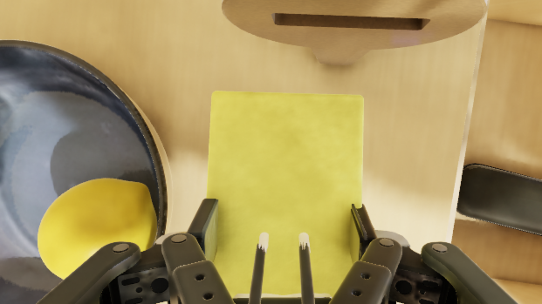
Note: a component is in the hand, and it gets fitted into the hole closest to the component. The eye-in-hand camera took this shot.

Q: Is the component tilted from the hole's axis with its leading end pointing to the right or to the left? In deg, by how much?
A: 1° left
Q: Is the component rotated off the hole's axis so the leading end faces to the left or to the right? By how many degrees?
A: 1° left
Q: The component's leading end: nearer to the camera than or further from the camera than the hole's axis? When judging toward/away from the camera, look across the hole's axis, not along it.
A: Further
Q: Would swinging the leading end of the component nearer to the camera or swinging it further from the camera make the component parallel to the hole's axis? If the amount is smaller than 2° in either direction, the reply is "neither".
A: Nearer
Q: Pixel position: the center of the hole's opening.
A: (349, 22)
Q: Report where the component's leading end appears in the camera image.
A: (288, 96)
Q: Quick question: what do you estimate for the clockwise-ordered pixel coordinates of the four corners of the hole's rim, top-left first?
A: (270, 12), (432, 18), (420, 30), (274, 25)
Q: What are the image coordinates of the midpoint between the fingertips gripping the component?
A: (283, 215)
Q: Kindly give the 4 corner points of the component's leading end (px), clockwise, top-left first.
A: (211, 89), (364, 93), (359, 102), (219, 98)
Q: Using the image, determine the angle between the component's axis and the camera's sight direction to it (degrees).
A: 77
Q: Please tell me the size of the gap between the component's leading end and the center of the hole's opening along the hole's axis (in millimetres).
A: 35.4
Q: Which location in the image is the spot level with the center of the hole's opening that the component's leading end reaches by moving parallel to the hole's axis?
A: (291, 22)
